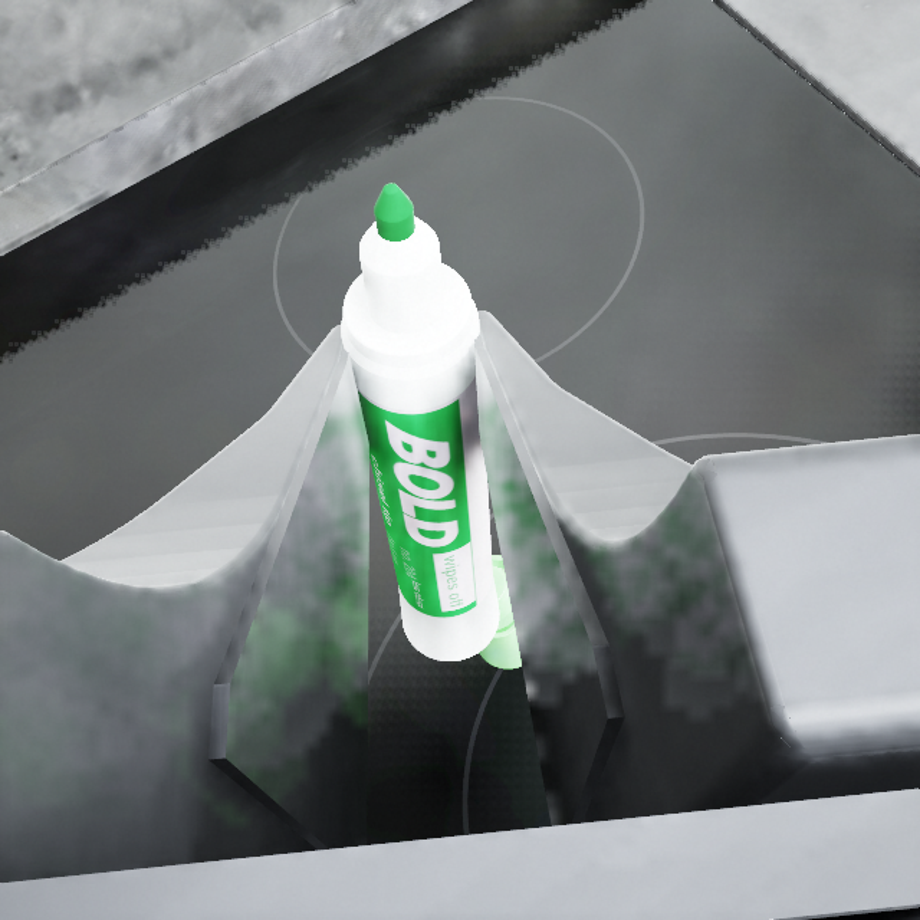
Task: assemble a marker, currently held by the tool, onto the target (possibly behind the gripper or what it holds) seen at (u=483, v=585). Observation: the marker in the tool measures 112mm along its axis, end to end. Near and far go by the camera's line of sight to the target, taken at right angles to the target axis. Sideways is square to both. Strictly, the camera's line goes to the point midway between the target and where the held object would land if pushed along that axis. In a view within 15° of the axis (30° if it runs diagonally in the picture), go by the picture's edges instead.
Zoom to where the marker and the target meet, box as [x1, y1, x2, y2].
[320, 540, 530, 750]
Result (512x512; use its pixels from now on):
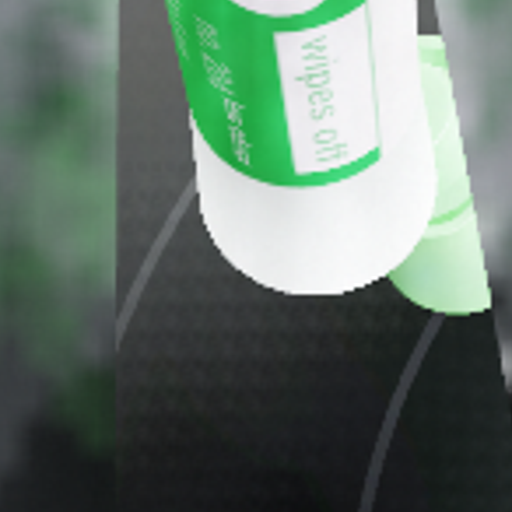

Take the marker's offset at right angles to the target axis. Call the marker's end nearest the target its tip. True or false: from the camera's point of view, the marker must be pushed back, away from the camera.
True

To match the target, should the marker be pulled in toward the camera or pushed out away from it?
Pushed out

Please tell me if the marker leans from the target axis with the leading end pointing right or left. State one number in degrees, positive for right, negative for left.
-10

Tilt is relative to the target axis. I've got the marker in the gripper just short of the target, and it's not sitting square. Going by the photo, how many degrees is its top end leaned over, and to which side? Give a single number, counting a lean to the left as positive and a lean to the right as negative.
-10°

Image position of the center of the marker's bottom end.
[317, 184]

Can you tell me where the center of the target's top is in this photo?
[397, 108]

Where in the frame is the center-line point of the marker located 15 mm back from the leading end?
[306, 102]

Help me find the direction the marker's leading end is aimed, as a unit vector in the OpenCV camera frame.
[0.05, 0.53, 0.85]

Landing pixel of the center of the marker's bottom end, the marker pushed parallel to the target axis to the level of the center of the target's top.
[327, 200]

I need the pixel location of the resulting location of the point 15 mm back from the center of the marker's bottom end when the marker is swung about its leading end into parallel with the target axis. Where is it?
[271, 110]
